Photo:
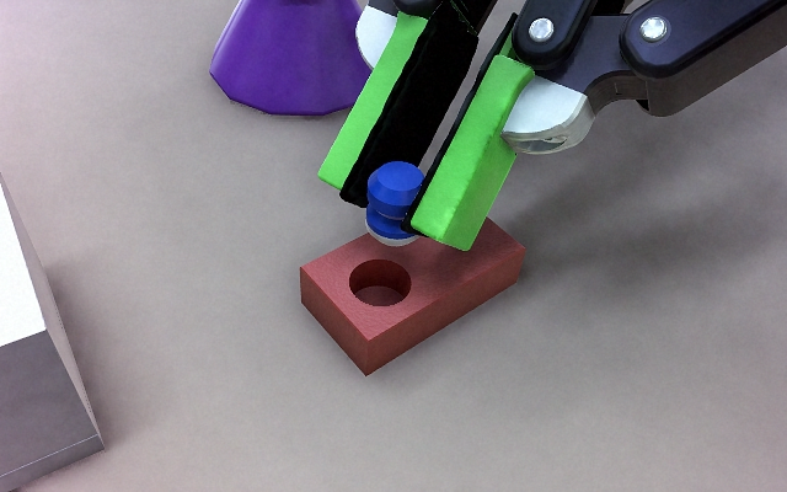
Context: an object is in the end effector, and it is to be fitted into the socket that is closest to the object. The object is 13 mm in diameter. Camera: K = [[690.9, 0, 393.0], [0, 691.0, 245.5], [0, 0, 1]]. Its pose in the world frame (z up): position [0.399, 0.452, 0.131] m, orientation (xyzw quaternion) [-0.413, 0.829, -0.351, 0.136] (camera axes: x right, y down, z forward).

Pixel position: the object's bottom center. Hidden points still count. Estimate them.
(394, 231)

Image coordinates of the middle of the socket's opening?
(380, 282)

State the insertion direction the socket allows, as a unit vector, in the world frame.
[0.00, 0.00, -1.00]

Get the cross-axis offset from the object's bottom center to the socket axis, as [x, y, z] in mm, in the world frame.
[-2.9, 5.6, 0.0]

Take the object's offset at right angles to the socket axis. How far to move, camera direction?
5.9 mm toward the camera.

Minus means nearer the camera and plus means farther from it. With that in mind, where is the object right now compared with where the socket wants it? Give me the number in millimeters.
+5.9 mm

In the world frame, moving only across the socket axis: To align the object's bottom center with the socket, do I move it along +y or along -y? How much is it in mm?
+y, 5.6 mm

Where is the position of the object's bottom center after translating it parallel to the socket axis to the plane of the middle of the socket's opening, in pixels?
(391, 263)

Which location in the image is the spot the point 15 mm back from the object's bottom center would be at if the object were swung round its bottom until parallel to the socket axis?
(399, 179)

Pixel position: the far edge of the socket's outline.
(382, 259)

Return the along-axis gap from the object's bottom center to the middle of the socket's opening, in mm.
10.7 mm

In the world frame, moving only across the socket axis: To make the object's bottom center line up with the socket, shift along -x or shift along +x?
-x

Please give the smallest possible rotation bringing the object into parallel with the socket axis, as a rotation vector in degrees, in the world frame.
[0, 0, 0]

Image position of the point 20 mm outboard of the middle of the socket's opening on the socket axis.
(385, 218)

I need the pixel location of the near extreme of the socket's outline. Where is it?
(378, 306)

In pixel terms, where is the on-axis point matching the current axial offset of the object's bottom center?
(382, 249)
